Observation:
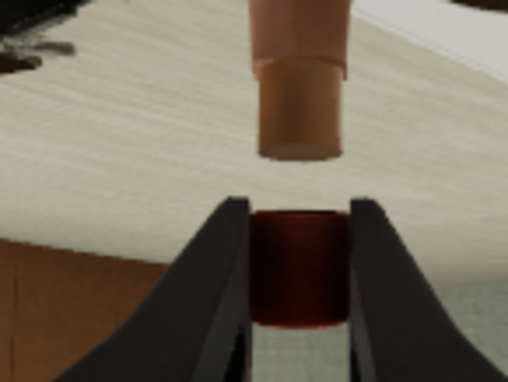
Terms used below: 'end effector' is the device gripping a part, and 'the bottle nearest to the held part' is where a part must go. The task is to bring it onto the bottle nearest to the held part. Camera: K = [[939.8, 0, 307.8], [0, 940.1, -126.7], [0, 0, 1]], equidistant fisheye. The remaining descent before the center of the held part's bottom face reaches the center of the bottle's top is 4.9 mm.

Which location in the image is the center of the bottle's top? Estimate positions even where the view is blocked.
(300, 153)
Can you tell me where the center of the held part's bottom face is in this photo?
(300, 211)
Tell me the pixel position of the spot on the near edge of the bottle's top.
(300, 144)
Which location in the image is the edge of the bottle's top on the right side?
(343, 153)
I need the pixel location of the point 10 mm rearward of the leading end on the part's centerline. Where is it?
(299, 295)
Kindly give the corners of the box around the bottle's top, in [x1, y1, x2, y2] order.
[257, 144, 343, 162]
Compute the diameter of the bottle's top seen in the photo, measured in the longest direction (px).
86
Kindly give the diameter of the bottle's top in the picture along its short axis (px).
18
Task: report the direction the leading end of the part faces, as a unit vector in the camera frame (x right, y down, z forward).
[0.00, -0.95, 0.31]
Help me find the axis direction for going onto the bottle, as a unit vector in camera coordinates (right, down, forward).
[0.00, -0.87, 0.49]
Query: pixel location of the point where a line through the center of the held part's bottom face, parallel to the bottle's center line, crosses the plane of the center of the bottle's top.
(300, 171)
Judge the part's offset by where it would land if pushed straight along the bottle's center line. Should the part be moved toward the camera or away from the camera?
toward the camera
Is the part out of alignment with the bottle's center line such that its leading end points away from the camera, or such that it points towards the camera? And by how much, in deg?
12° towards
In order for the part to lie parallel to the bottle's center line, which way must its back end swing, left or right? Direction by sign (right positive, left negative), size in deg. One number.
0
